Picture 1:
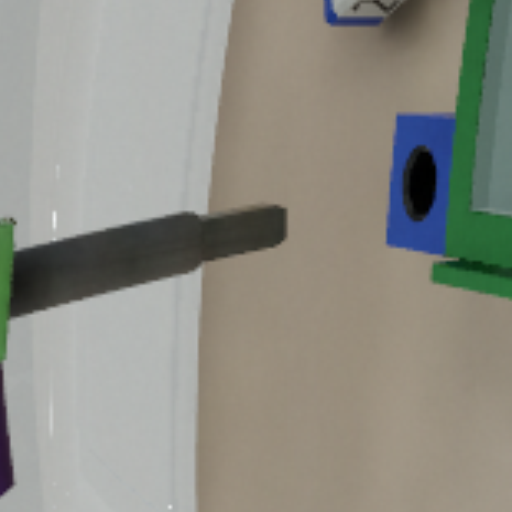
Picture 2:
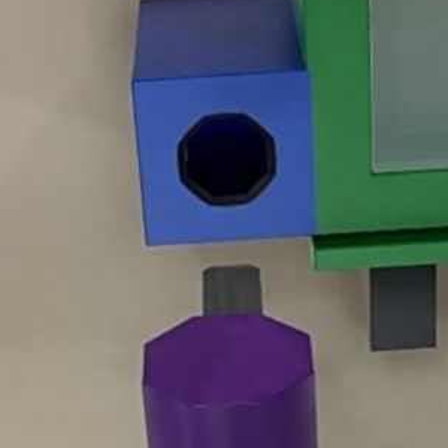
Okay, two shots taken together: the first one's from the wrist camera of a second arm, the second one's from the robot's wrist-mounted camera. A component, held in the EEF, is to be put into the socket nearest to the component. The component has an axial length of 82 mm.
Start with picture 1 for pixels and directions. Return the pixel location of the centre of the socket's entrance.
[418, 183]
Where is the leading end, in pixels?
[281, 222]
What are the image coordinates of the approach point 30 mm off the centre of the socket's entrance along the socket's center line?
[303, 192]
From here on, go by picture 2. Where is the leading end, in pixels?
[231, 283]
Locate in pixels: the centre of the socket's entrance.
[226, 160]
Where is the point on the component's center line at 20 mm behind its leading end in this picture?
[234, 359]
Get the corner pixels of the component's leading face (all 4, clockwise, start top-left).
[204, 263], [255, 260], [257, 303], [208, 306]
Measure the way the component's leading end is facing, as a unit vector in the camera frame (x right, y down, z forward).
[-0.01, -0.52, 0.86]
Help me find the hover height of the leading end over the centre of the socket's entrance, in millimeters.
34.9 mm
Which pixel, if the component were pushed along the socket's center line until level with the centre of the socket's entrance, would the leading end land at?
[226, 191]
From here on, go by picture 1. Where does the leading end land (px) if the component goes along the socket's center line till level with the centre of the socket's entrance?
[415, 209]
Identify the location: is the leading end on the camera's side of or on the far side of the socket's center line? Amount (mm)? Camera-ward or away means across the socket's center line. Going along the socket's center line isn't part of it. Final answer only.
far side, 1.0 mm
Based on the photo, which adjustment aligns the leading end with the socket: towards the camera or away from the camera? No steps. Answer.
towards
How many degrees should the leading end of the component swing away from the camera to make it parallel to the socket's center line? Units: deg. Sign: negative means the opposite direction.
+1
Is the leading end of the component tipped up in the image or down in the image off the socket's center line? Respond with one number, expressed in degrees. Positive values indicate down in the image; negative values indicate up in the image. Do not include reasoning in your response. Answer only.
-4
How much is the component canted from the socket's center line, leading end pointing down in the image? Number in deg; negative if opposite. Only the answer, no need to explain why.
-4
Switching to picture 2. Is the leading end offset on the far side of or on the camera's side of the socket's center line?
far side
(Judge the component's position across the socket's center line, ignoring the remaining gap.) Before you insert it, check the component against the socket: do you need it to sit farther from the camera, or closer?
Closer
